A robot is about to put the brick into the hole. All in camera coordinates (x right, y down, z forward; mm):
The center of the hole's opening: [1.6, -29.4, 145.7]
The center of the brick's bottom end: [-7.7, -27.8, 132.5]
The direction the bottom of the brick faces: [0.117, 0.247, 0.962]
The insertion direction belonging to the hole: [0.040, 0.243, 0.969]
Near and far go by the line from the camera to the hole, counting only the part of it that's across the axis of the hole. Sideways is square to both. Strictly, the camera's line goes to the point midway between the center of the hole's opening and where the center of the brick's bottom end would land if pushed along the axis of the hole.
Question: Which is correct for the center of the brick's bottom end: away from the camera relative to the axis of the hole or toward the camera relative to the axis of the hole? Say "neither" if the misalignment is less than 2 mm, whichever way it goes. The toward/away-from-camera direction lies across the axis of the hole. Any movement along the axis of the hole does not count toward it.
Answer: Toward
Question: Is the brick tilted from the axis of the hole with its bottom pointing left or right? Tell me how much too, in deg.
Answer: Right, 4.4°
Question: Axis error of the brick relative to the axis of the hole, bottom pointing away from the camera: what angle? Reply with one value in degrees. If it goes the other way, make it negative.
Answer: -0.9
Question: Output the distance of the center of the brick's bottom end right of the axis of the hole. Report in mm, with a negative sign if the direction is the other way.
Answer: -9.4
